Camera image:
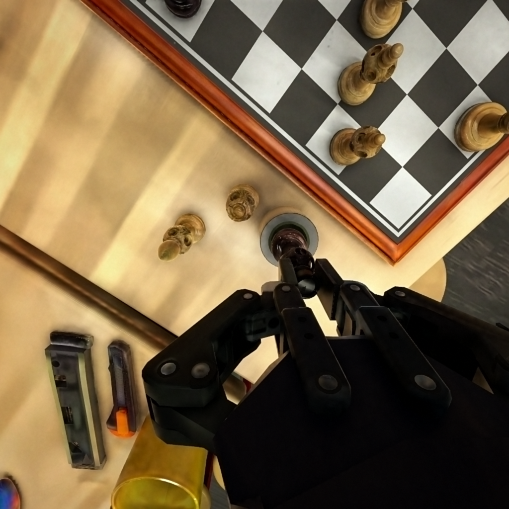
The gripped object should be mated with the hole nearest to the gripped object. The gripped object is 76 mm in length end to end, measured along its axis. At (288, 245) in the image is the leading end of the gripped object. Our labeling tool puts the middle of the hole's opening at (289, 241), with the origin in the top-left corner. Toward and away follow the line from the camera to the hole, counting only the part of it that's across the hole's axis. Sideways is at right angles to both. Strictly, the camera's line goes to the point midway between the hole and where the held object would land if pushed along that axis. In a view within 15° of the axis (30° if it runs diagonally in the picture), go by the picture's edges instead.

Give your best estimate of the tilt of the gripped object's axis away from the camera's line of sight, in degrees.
19

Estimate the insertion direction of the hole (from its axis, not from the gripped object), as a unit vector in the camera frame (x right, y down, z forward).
[0.00, -0.33, 0.95]

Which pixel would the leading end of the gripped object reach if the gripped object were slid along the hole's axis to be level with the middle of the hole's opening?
(287, 243)

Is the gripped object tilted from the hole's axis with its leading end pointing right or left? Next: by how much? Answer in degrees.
1° left

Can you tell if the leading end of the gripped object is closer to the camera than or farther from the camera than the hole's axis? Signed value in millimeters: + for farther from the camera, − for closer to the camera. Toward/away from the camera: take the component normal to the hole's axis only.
0

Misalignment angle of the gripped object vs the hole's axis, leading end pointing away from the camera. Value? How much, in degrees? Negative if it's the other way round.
-1

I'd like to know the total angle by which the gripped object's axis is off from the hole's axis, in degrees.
1
